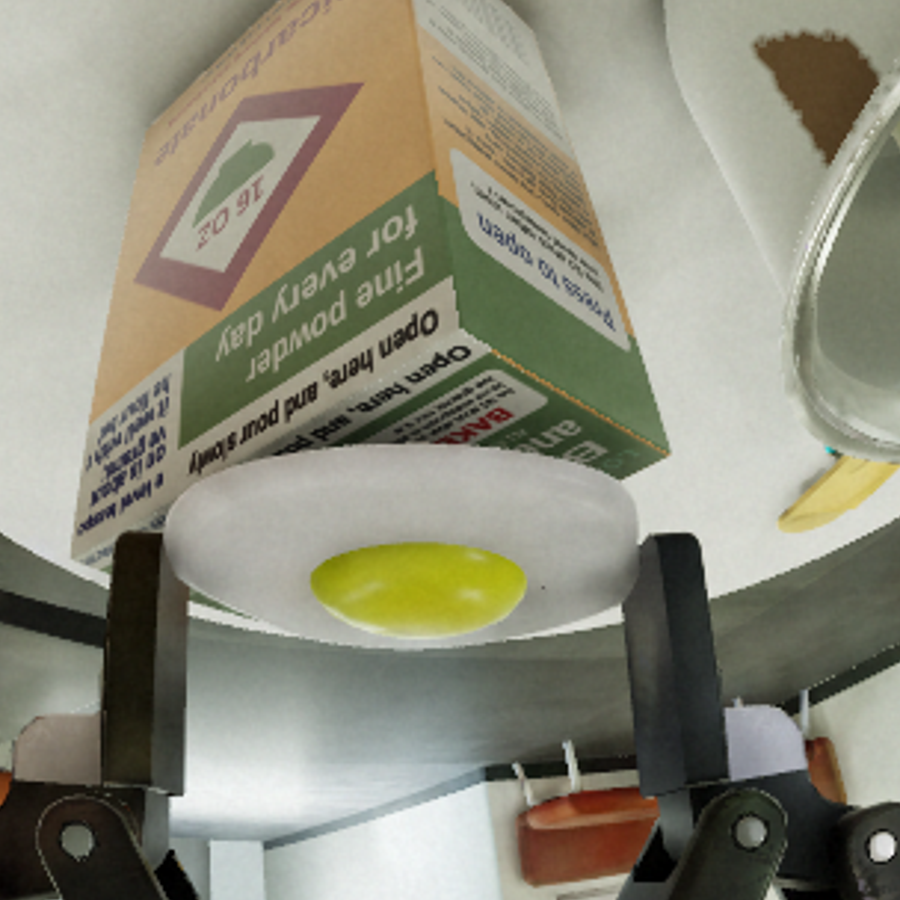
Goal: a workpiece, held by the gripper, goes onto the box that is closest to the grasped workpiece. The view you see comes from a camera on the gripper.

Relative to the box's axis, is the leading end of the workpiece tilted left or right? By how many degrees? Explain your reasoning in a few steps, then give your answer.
Leading end at [416, 555]
10 mm back along its center line: [417, 617]
If it were straight, that would be at [422, 617]
The difference has a component of 5.2 px left
At about 7.06 px/mm, that's 5.2 / 7.06 = 0.7 mm
Its back end leans asin(0.7 / 10) = 4° that way, so its leading end points right
Final answer: Right, 4 degrees

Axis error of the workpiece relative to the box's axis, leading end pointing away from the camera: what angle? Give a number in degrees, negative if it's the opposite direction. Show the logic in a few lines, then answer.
If it were straight, the workpiece would be seen about 66° from end-on
It's seen about 66° from end-on
Its back end leans 66 - 66 = 0°
Final answer: 0

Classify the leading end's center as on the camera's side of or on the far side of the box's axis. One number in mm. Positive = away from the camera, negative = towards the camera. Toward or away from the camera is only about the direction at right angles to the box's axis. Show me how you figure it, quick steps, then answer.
Leading end at [416, 555], box at [346, 527]
Gap along the axis ≈ 8.0 mm
Pushed straight on, it lands at [411, 508]
Its miss has a component of 13.7 px towards the camera
Scale that way ≈ 2.83 px/mm
Offset = 13.7 / 2.83 = 4.8 mm
Final answer: -4.8
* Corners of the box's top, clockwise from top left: [63, 563], [463, 324], [674, 458], [283, 632]
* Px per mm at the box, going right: 6.4
